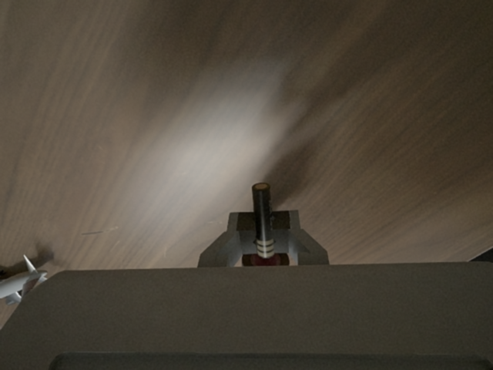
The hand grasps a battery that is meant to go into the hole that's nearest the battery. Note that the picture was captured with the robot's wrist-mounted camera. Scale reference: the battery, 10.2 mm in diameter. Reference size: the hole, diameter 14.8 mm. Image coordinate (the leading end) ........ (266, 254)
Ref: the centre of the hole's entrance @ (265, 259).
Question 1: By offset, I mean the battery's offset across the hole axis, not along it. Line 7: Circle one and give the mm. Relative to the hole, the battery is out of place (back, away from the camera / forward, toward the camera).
Forward, toward the camera, 3.6 mm

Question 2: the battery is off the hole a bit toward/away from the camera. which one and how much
toward, 3.6 mm

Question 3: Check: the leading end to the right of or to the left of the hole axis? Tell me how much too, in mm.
Right, 0.3 mm

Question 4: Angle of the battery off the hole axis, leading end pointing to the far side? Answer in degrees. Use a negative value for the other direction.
-10

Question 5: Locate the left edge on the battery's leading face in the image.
(257, 254)

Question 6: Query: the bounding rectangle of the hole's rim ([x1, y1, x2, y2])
[253, 250, 277, 268]

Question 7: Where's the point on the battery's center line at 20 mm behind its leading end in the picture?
(264, 225)

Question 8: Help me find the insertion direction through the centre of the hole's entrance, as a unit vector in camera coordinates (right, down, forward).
[-0.01, 0.82, 0.57]

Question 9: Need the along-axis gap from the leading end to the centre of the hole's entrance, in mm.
7.9 mm

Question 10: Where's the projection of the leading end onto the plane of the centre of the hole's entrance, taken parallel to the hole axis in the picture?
(265, 263)
